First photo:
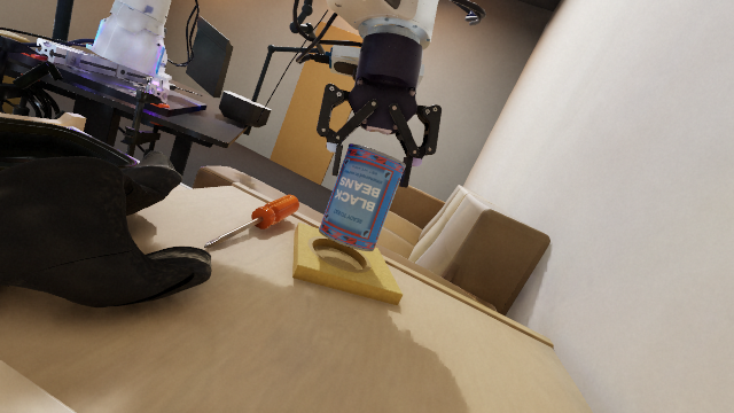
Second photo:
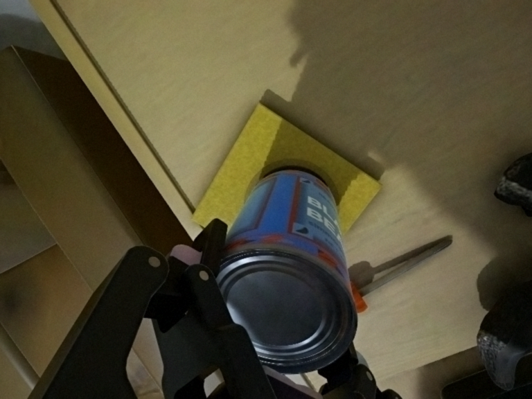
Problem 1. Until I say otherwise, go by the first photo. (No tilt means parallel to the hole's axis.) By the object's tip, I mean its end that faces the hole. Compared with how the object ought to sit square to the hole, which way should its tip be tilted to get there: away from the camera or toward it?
Away from the camera
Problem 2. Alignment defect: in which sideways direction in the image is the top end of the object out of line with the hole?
Left
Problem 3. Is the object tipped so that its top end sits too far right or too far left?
left
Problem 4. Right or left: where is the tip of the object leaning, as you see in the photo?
right
